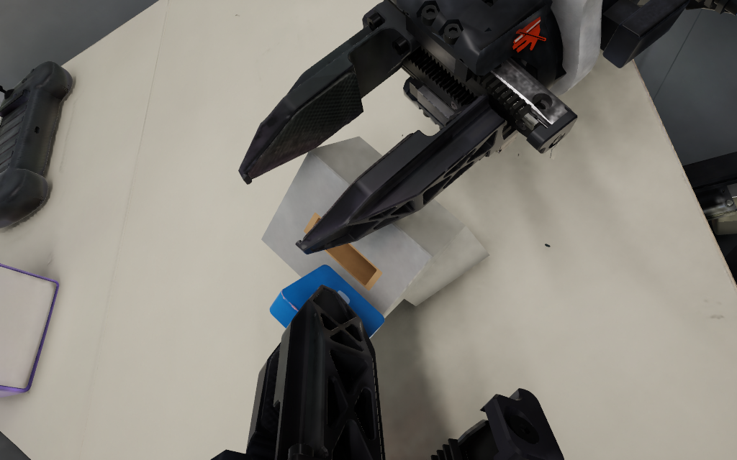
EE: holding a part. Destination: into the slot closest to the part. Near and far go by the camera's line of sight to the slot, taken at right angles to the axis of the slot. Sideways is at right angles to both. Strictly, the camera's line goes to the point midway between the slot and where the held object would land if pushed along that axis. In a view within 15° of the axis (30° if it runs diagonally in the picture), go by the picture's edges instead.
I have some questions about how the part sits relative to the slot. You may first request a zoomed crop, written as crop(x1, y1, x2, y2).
crop(230, 150, 480, 400)
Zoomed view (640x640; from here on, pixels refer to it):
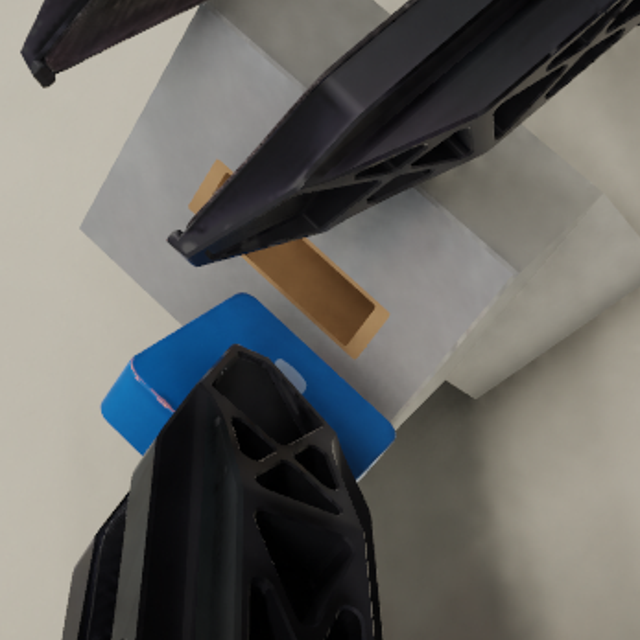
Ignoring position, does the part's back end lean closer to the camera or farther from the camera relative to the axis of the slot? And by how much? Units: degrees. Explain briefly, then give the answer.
If it were straight, the part would be seen about 40° from end-on
It's seen about 36° from end-on
Its back end leans 40 - 36 = 4° closer to the camera, so its leading end points farther from the camera
Answer: closer, 4°
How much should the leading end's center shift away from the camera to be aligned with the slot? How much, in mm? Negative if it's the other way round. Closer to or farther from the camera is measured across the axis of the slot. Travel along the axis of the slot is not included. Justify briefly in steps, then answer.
Leading end at [307, 378], slot at [286, 258]
Gap along the axis ≈ 14.0 mm
Pushed straight in, it lands at [350, 342]
Its miss has a component of 3.3 px closer to the camera
Scale that way ≈ 4.92 px/mm
Offset = 3.3 / 4.92 = 0.7 mm
Answer: 0.7
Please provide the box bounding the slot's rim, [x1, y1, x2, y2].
[200, 171, 376, 347]
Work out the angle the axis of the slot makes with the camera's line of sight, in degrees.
38°
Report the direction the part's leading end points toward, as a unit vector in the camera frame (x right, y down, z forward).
[0.42, -0.24, 0.87]
